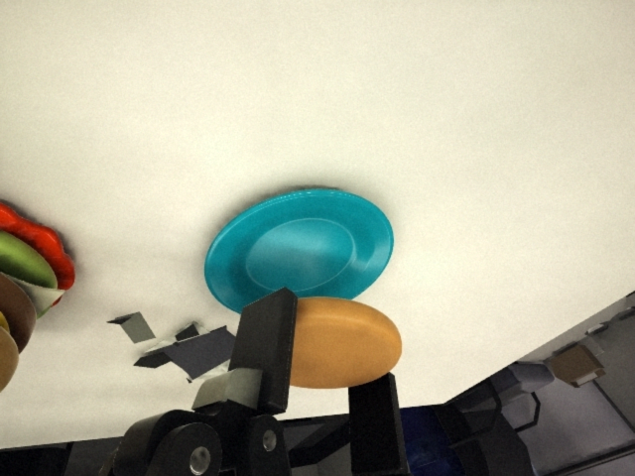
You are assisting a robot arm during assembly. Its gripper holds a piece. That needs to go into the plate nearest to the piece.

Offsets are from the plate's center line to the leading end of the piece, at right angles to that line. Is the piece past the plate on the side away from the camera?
No

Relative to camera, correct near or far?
Far

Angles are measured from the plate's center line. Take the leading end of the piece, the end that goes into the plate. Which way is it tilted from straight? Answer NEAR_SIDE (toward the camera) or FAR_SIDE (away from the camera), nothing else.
FAR_SIDE

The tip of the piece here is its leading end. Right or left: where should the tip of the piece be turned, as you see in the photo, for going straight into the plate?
left

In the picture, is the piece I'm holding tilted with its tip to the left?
No

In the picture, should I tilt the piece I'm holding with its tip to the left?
Yes
